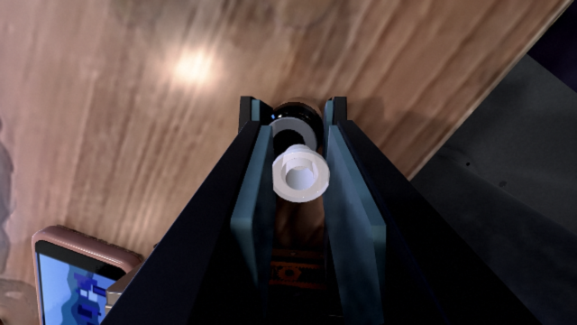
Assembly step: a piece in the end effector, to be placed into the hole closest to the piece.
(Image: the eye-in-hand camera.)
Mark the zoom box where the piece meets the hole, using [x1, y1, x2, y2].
[240, 110, 340, 210]
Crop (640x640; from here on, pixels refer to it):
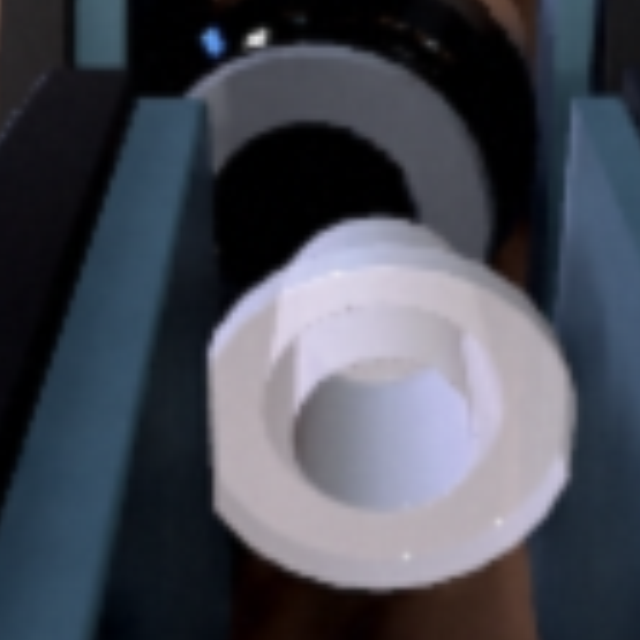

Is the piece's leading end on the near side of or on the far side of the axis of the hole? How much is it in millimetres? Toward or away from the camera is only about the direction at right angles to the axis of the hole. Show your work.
Leading end at (376, 304), hole at (312, 230)
Gap along the axis ≈ 2.9 mm
Pushed straight in, it lands at (380, 286)
Its miss has a component of 34.1 px to the far side
Scale that way ≈ 18.04 px/mm
Offset = 34.1 / 18.04 = 1.9 mm
=> Far side, 1.9 mm

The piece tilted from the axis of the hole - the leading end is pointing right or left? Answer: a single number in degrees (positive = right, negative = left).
-8

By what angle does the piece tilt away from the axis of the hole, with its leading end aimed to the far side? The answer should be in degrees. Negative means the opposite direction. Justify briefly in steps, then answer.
Leading end at (376, 304)
10 mm back along its center line: (382, 410)
If it were straight, that would be at (360, 377)
The difference has a component of 26.2 px to the far side
At about 20.5 px/mm, that's 26.2 / 20.5 = 1.3 mm
Its back end leans asin(1.3 / 10) = 7° that way, so its leading end points to the near side
=> -7

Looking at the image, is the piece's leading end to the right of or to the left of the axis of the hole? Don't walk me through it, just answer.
Right

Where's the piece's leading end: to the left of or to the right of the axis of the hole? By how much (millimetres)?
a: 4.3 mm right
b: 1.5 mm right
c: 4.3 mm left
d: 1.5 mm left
a
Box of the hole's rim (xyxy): [209, 128, 415, 328]
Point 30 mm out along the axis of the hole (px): (211, 481)
